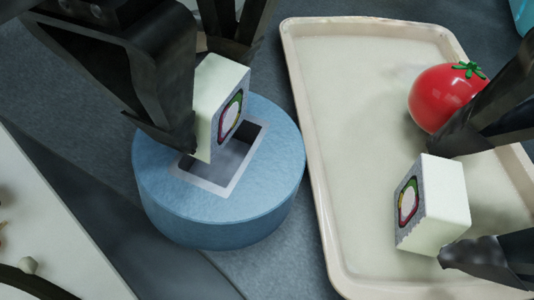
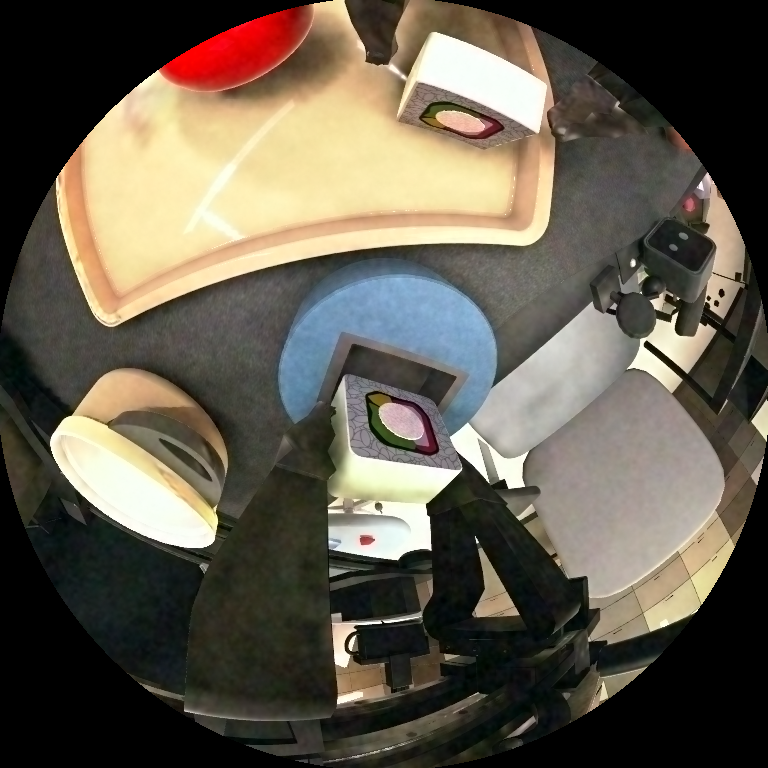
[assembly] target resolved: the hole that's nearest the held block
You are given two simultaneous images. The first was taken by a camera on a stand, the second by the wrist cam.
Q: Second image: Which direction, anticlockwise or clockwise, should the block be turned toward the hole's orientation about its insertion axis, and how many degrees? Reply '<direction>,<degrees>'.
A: anticlockwise,2
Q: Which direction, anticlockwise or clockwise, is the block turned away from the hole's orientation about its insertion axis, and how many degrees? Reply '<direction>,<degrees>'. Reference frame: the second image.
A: clockwise,2
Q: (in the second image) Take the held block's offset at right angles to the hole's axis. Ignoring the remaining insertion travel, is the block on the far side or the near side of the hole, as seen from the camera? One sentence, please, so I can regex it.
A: It is on the far side.
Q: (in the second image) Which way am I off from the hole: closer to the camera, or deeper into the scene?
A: Deeper into the scene.
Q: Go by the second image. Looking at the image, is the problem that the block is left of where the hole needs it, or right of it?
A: It's left of it.
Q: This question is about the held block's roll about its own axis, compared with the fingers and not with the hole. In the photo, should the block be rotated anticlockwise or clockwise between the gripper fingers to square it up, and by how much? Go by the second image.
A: It should be rotated 5° clockwise between the fingers.
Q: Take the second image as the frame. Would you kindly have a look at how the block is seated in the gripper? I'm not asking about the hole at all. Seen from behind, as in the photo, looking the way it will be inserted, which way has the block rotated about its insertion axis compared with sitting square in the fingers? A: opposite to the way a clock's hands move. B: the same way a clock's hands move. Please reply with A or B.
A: A
